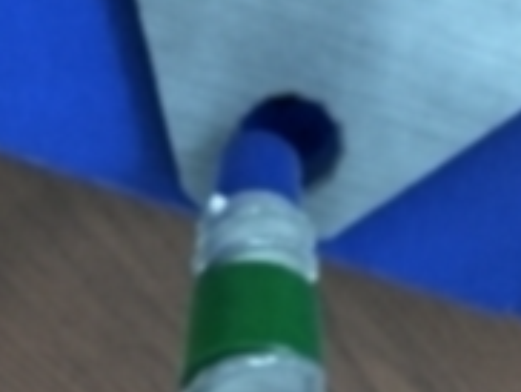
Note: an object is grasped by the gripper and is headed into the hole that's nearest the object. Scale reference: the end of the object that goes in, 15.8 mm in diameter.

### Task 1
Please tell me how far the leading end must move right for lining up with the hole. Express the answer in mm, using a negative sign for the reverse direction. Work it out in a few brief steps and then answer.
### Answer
Leading end at (258, 157), hole at (287, 147)
Gap along the axis ≈ 5.7 mm
Pushed straight in, it lands at (258, 146)
Its miss has a component of 28.6 px left
Scale that way ≈ 4.95 px/mm
Offset = 28.6 / 4.95 = 5.8 mm
Answer: 5.8
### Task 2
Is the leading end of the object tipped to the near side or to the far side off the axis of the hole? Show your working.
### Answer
Leading end at (258, 157)
50 mm back along its center line: (252, 362)
If it were straight, that would be at (255, 312)
The difference has a component of 54.4 px to the far side
At about 5.66 px/mm, that's 54.4 / 5.66 = 9.6 mm
Its tail end leans asin(9.6 / 50) = 11° that way, so its leading end points to the near side
Answer: Near side
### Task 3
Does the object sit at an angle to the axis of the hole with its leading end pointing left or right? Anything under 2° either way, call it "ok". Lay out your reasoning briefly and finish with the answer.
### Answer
Leading end at (258, 157)
50 mm back along its center line: (252, 362)
If it were straight, that would be at (255, 312)
The difference has a component of 5.0 px left
At about 7.19 px/mm, that's 5.0 / 7.19 = 0.7 mm
Its tail end leans asin(0.7 / 50) = 1° that way, so its leading end points right
Answer: ok
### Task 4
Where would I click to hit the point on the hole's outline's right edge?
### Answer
(343, 145)
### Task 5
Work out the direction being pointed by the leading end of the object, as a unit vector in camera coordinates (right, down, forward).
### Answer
[0.03, -0.66, 0.75]
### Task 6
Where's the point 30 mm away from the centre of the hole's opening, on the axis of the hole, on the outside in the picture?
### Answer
(292, 220)
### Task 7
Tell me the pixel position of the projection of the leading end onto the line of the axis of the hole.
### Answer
(288, 158)
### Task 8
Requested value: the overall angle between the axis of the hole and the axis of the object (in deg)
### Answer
11°
